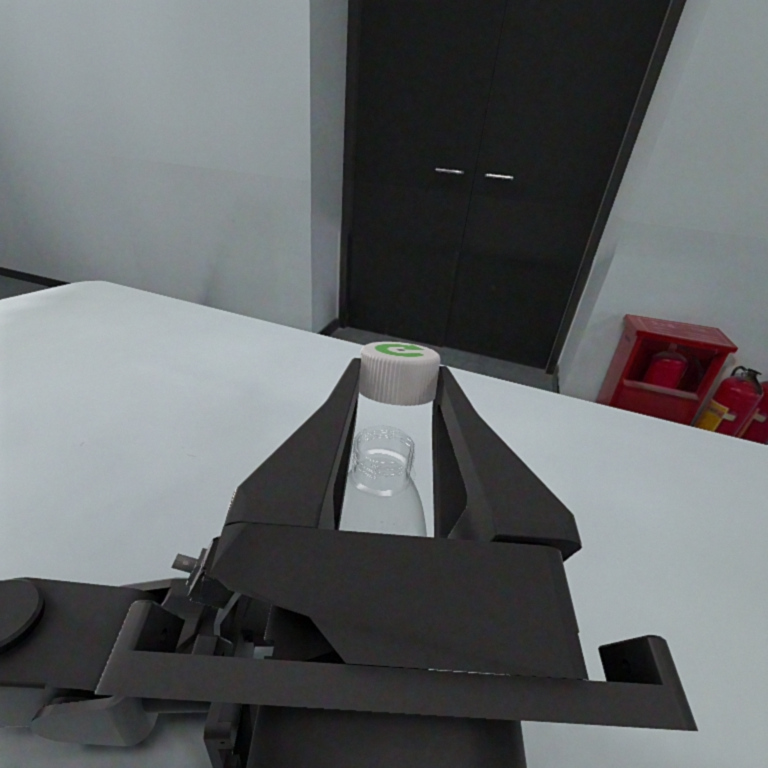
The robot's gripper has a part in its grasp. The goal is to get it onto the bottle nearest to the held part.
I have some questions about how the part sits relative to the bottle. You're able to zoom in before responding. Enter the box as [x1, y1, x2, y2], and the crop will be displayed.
[290, 310, 500, 520]
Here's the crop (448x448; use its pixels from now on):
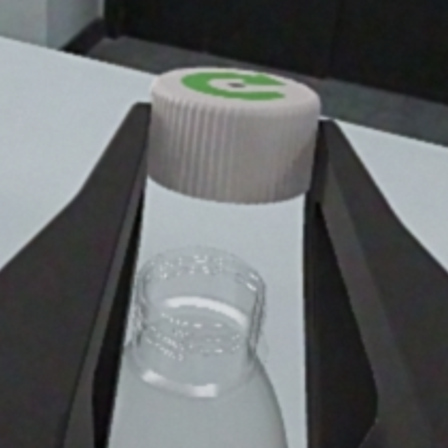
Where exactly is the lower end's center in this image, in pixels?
[227, 173]
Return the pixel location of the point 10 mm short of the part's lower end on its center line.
[232, 122]
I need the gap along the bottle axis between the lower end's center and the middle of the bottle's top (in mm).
30.8
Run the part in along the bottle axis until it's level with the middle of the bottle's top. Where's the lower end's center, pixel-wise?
[211, 299]
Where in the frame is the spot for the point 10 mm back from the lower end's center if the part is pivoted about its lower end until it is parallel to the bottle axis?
[233, 126]
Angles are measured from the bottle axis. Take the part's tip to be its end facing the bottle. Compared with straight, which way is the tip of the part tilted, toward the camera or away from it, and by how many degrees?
Toward the camera, 12°
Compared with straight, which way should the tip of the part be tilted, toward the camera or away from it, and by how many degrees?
Away from the camera, 12°
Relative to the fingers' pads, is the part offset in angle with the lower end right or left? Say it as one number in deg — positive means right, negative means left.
0
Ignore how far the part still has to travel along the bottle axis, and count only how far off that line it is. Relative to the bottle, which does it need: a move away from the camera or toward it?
away
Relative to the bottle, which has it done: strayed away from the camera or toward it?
toward
